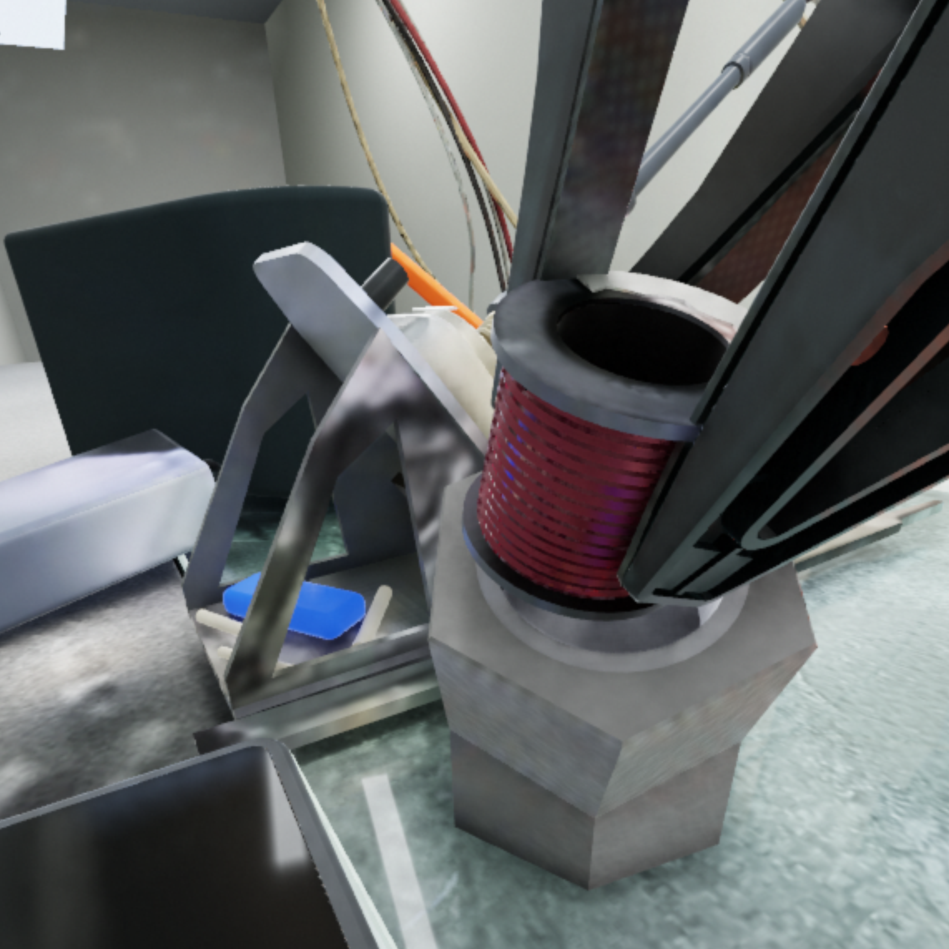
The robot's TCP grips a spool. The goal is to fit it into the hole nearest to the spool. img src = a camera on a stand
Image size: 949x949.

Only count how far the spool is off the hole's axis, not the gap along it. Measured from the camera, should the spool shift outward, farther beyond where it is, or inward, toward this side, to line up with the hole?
Outward
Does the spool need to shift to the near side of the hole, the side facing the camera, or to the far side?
far
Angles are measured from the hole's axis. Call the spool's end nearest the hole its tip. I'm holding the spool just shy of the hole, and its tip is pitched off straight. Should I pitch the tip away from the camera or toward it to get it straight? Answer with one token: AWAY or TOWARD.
AWAY
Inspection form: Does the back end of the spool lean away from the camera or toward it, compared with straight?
The back end leans 10° away from the camera.
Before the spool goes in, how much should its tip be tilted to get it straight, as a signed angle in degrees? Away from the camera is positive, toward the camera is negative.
+10°
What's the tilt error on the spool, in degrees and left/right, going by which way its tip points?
9° left
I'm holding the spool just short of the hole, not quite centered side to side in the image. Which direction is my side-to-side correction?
Rightward.
